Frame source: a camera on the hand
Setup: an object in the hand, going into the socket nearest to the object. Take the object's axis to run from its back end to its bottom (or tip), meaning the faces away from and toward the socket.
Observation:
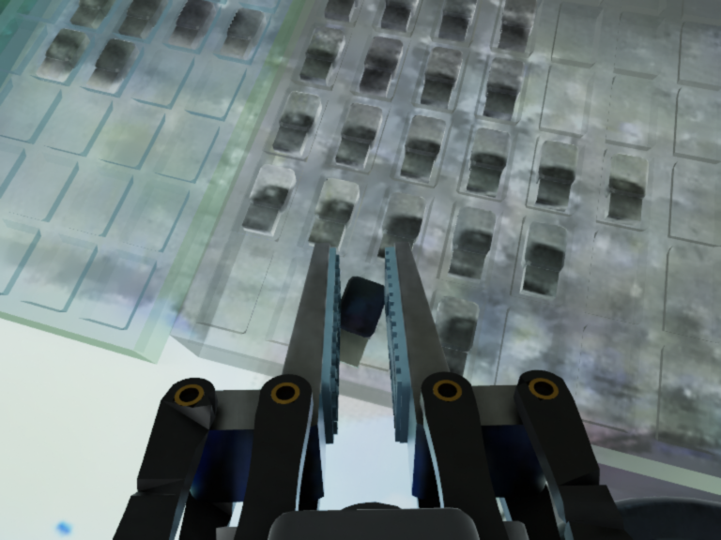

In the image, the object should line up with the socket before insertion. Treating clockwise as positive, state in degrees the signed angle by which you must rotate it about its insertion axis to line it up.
-5.5°

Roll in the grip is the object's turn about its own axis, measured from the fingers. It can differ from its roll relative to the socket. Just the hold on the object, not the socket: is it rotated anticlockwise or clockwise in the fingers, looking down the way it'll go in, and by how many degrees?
Clockwise, 21.3°

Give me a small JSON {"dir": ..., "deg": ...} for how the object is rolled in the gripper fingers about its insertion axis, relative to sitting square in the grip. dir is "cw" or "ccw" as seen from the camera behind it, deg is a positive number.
{"dir": "cw", "deg": 21.3}

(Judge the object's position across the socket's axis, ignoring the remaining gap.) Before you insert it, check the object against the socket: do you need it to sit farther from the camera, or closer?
Farther

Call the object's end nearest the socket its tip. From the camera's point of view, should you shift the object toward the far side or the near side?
The far side
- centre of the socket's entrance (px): (376, 319)
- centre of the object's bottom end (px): (356, 323)
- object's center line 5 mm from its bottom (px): (355, 320)
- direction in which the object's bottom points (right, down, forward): [0.01, 0.28, 0.96]
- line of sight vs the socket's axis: 17.4°
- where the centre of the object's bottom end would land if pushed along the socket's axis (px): (357, 330)
